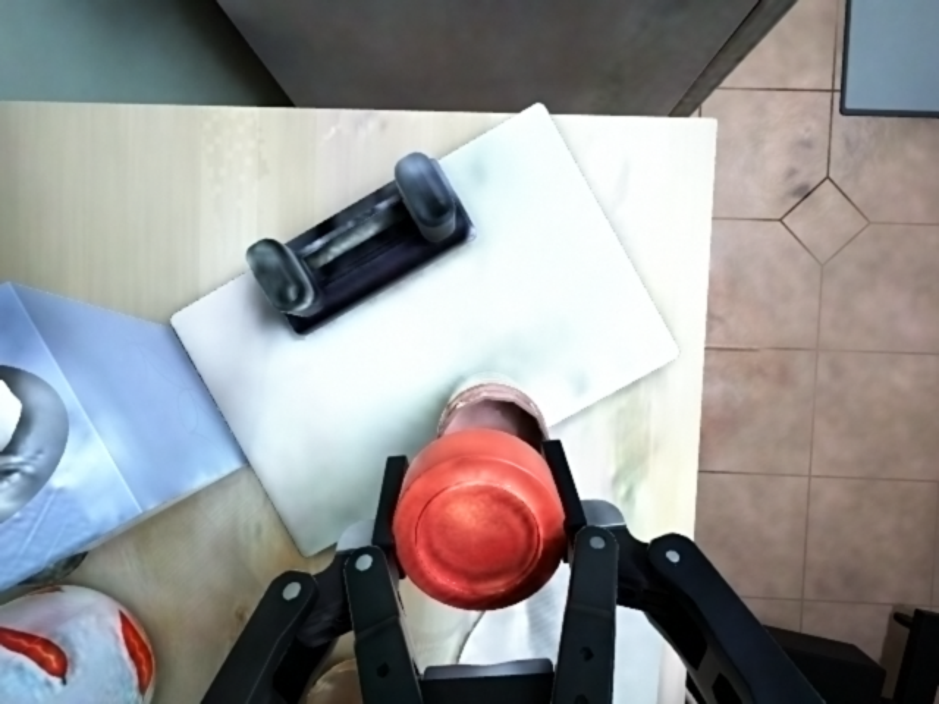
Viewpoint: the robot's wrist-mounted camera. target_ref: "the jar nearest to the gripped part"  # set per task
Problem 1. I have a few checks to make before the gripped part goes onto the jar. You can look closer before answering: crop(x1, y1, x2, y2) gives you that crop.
crop(350, 340, 660, 650)
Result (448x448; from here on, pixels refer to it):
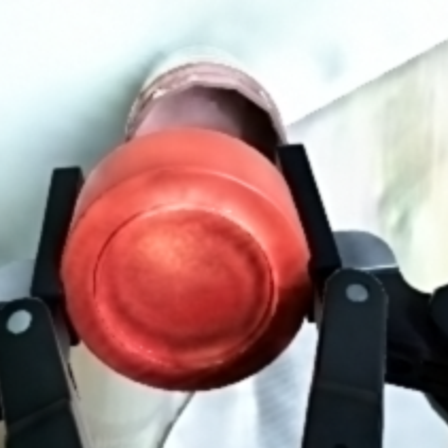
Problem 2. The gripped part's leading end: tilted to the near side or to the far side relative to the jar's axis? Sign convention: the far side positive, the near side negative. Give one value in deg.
-9.6
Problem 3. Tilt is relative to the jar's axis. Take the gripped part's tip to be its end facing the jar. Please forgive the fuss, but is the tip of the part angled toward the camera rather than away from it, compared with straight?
Yes
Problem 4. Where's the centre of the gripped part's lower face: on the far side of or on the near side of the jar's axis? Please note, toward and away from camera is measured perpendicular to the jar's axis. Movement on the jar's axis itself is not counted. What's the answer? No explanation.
far side
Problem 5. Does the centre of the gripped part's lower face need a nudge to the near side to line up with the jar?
yes
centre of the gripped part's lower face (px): [185, 234]
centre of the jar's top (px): [207, 163]
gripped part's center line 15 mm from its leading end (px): [186, 272]
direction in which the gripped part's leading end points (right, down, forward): [0.02, -0.19, 0.98]
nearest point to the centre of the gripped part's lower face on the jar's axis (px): [212, 195]
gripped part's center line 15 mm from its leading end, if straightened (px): [185, 261]
